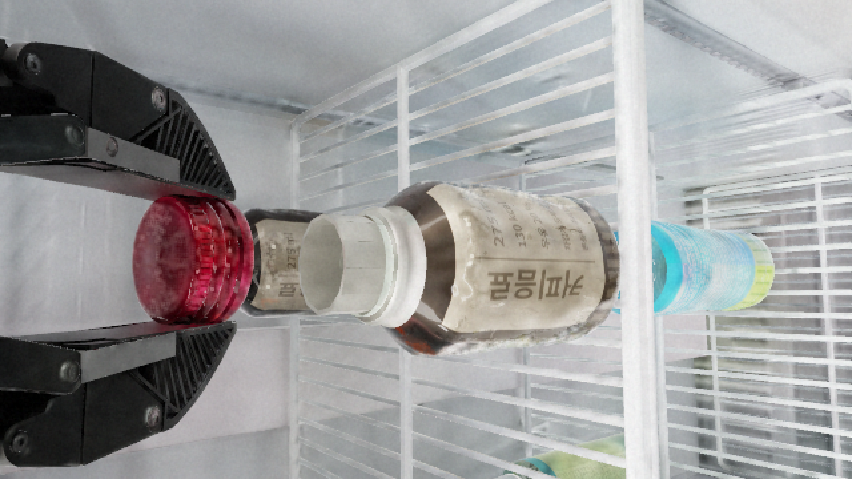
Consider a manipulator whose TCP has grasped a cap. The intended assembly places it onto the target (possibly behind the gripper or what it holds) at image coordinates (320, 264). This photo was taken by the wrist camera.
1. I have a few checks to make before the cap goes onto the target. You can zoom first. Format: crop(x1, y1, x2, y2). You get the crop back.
crop(110, 110, 400, 400)
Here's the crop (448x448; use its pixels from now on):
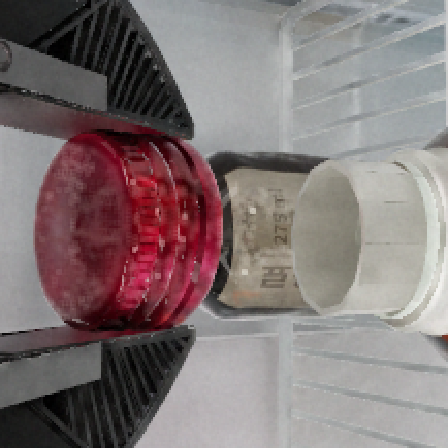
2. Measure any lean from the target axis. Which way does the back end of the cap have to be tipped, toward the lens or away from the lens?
Away from the lens
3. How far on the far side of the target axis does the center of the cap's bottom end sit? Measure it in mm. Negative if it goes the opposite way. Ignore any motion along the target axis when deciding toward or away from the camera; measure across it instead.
10
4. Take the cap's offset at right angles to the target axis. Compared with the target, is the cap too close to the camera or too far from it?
Too far
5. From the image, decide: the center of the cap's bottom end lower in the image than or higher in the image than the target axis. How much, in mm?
higher, 1 mm
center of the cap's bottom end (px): (169, 232)
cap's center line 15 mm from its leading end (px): (97, 230)
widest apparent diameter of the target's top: 157 px
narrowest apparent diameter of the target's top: 75 px
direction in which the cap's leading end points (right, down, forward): [0.61, 0.05, 0.79]
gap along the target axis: 29 mm
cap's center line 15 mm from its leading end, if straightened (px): (90, 230)
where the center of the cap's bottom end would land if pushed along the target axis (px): (304, 234)
